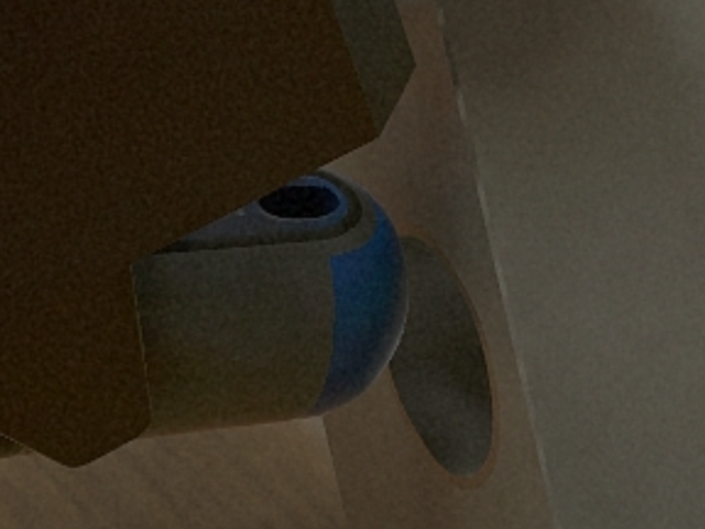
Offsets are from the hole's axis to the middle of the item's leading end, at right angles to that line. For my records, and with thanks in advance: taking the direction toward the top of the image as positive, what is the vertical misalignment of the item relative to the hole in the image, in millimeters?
+11.6 mm
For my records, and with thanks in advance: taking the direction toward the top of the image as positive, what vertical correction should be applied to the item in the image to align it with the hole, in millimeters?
-11.6 mm
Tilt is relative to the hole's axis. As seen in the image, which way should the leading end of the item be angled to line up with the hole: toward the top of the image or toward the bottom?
top
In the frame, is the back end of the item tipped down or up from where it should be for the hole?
up
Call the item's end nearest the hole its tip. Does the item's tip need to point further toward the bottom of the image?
No
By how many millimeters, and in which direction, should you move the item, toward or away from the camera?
5.3 mm away from the camera
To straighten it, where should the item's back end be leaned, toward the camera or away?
It should be leaned away from the camera.
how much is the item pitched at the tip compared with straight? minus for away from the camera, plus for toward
-5°
